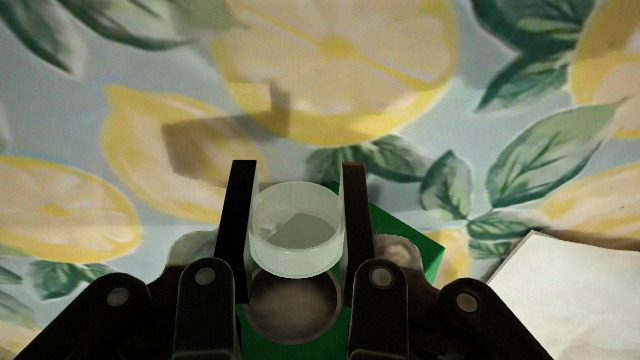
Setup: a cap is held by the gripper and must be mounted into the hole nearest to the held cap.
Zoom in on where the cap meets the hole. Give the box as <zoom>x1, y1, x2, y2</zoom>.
<zoom>170, 130, 380, 340</zoom>
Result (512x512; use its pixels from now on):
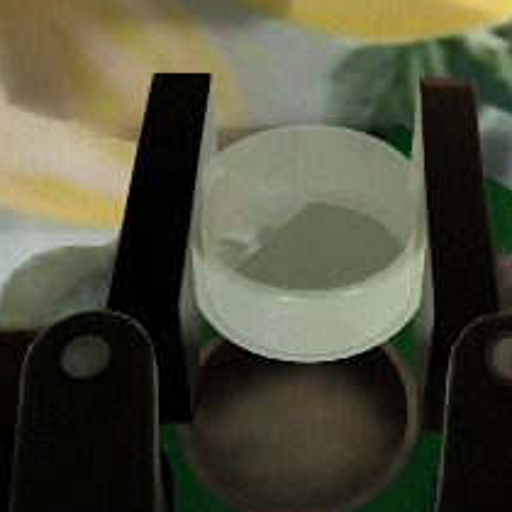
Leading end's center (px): (310, 273)
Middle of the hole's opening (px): (297, 406)
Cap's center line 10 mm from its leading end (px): (309, 212)
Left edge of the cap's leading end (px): (190, 277)
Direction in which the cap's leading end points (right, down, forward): [-0.02, 0.77, 0.64]
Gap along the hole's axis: 33.9 mm
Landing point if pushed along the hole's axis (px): (313, 418)
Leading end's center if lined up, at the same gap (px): (291, 260)
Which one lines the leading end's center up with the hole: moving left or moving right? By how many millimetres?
Left, 2.1 mm
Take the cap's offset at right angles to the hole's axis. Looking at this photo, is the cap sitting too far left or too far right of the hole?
It's sitting too far right.
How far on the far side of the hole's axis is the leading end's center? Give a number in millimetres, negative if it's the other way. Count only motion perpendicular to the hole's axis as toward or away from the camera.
-1.9
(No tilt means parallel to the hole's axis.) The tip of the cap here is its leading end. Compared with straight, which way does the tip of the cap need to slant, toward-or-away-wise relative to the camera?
Away from the camera
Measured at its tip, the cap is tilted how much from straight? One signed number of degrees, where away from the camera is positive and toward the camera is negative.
-7°
